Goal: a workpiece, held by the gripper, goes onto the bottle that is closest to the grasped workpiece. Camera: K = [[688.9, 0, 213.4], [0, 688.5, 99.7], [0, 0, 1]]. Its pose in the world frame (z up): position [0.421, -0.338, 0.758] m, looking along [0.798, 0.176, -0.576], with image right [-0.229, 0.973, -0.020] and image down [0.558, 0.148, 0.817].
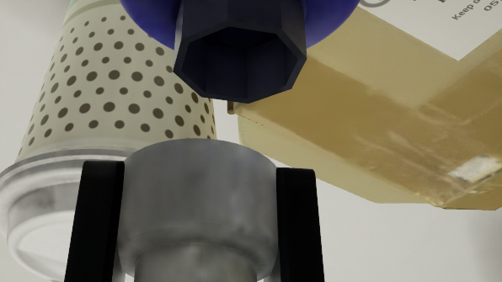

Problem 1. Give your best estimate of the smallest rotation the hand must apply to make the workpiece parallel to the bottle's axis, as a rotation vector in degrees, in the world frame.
[0, 0, 0]

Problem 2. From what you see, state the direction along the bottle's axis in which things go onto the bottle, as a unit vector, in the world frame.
[0.00, 0.00, -1.00]

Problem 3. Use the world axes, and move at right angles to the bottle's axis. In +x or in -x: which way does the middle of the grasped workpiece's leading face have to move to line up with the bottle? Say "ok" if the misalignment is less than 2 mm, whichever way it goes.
-x

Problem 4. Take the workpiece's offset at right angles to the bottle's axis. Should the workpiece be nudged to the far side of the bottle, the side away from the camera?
No

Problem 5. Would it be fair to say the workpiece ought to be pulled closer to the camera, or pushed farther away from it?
pulled

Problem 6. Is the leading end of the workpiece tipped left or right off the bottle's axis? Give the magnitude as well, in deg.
0°

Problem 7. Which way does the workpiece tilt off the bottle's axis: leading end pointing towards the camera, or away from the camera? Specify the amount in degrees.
0°

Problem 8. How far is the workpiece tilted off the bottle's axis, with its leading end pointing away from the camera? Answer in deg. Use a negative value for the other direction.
0

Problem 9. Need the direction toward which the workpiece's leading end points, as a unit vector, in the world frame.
[0.00, 0.00, -1.00]
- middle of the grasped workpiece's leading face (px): (199, 180)
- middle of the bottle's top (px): (239, 65)
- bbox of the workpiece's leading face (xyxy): [116, 136, 281, 216]
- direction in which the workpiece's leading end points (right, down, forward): [0.02, -0.81, 0.58]
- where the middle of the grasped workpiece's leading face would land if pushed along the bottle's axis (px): (201, 106)
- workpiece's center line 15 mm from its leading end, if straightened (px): (196, 261)
